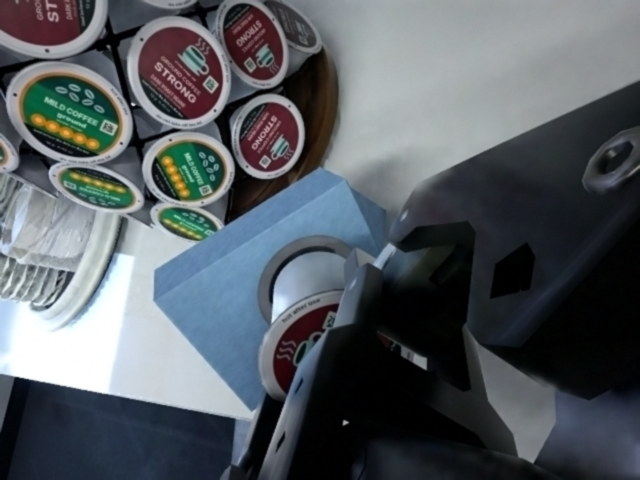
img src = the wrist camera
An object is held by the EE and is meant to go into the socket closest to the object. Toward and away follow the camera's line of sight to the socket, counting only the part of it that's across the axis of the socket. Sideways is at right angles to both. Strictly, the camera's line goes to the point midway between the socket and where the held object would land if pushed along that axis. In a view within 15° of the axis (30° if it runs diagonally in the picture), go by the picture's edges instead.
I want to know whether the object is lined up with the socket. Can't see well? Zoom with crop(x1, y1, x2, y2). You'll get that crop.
crop(240, 170, 410, 340)
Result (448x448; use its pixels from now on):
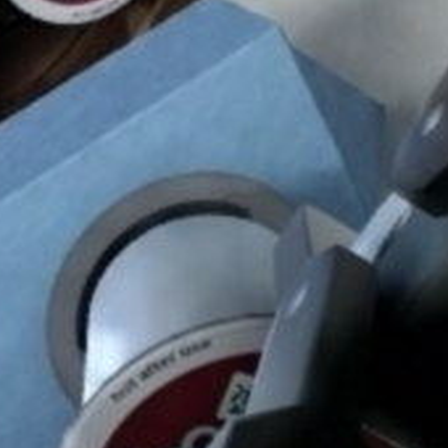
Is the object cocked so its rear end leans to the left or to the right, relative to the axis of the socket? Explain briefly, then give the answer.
Leading end at [203, 315]
20 mm back along its center line: [224, 386]
If it were straight, that would be at [253, 376]
The difference has a component of 28.4 px to the left
At about 7.14 px/mm, that's 28.4 / 7.14 = 4.0 mm
Its rear end leans asin(4.0 / 20) = 12° that way, so its leading end points to the right
=> left
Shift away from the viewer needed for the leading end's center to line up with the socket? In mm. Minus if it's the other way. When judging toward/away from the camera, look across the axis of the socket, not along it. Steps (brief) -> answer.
Leading end at [203, 315], socket at [192, 313]
Gap along the axis ≈ 7.1 mm
Pushed straight in, it lands at [188, 296]
Its miss has a component of 15.8 px toward the viewer
Scale that way ≈ 5.12 px/mm
Offset = 15.8 / 5.12 = 3.1 mm
=> 3.1
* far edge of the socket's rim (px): [253, 388]
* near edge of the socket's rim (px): [125, 229]
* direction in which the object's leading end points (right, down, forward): [-0.15, -0.38, 0.91]
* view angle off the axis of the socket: 33°
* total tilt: 12°
